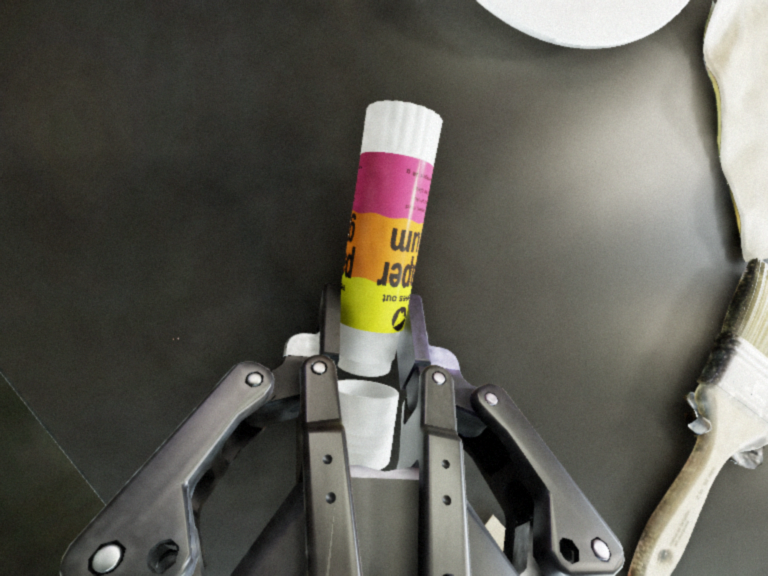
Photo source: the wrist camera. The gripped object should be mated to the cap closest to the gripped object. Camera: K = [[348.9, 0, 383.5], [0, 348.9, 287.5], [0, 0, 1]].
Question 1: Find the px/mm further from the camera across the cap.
0.6
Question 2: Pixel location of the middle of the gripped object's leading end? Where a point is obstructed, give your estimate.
(363, 365)
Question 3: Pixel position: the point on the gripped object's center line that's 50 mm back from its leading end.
(381, 255)
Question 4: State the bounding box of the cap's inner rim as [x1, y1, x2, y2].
[334, 380, 396, 398]
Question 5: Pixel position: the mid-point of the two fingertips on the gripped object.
(370, 302)
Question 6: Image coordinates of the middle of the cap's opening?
(365, 388)
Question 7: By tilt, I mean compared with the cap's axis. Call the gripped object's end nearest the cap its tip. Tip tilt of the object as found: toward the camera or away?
As found, the tip is tilted 11° away from the camera.
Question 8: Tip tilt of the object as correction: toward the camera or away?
As correction, the tip should be tilted 11° toward the camera.
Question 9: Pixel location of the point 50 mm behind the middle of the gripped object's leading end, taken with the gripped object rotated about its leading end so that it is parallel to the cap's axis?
(378, 255)
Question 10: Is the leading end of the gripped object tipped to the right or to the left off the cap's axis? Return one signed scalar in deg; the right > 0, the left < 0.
-1
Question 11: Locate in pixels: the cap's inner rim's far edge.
(366, 381)
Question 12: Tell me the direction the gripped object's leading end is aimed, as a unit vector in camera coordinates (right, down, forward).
[-0.17, 0.97, 0.16]
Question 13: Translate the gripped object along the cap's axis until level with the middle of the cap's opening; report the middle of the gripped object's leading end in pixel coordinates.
(359, 387)
